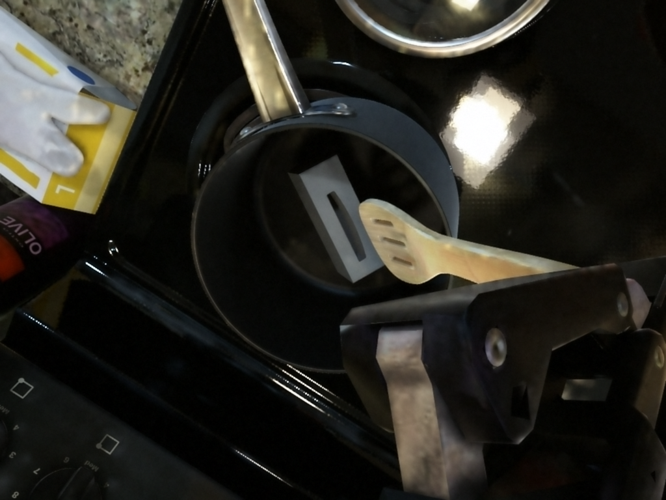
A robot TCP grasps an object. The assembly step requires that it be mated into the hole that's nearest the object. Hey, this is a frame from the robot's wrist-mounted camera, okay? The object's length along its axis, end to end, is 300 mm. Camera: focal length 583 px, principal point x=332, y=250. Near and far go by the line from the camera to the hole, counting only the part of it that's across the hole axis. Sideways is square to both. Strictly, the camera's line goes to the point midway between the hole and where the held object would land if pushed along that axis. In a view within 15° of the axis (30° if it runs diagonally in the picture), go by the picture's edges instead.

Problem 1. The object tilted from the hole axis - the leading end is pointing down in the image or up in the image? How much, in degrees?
down, 1°

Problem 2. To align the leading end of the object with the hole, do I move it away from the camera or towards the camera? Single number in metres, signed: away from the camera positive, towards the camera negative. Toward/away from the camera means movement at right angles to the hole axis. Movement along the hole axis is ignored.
-0.0145

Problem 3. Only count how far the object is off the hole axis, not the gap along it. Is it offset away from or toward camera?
Away

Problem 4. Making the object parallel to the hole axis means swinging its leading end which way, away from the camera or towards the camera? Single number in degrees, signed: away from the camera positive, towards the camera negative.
-1

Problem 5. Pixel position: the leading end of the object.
x=371, y=233

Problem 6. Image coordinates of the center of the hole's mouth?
x=348, y=226

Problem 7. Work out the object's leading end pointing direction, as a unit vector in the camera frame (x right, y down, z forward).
[-0.25, -0.13, 0.96]

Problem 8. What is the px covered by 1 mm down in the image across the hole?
1.4

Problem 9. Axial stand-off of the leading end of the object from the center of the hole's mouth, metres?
0.0104 m

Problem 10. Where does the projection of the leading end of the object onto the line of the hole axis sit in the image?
x=352, y=227

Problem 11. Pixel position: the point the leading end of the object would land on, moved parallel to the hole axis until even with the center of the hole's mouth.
x=366, y=231

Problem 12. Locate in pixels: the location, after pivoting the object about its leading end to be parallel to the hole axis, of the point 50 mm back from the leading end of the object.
x=397, y=243
